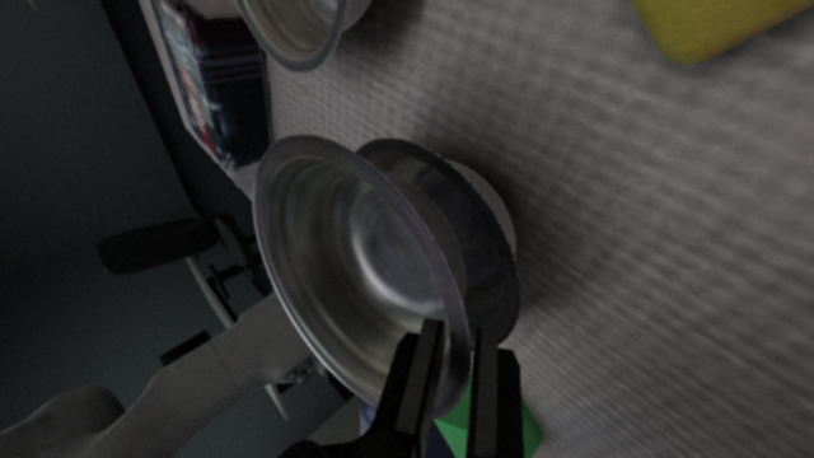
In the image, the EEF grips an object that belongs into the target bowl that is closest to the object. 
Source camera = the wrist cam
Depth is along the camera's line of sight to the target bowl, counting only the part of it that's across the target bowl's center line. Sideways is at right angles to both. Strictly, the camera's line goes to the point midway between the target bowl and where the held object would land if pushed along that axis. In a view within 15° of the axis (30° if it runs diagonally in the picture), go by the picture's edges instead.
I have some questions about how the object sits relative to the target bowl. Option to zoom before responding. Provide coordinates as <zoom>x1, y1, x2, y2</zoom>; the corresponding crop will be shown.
<zoom>200, 68, 590, 458</zoom>
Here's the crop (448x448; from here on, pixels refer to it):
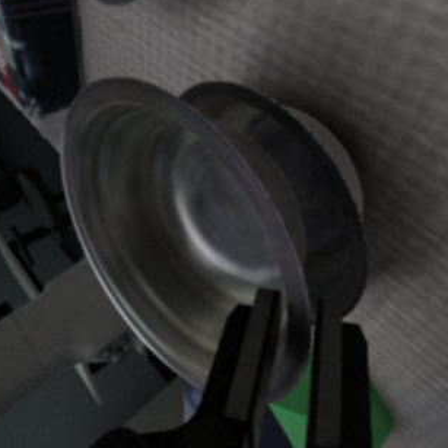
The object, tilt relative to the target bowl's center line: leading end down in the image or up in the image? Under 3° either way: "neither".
neither
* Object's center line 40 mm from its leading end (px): (166, 249)
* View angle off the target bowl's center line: 57°
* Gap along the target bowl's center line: 11 mm
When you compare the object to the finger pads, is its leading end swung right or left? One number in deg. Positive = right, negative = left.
25
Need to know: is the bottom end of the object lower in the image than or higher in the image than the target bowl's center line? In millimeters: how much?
Higher, 5 mm
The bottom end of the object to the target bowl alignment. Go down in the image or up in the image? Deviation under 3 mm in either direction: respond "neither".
Down
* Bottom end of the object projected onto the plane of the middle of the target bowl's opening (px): (248, 197)
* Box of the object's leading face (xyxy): [179, 134, 297, 275]
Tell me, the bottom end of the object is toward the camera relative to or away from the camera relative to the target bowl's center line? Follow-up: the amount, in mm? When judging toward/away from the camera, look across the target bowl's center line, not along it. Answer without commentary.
Toward, 10 mm
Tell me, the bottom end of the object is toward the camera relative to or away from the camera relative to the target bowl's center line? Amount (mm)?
Toward, 10 mm
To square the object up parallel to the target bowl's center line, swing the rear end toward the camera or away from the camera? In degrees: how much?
Away, 9°
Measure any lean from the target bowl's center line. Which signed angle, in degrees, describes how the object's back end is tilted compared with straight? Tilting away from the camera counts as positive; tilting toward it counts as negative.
-9°
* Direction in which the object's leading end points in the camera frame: [0.63, -0.36, 0.69]
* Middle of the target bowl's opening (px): (245, 212)
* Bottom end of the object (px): (231, 208)
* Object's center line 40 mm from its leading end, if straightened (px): (162, 254)
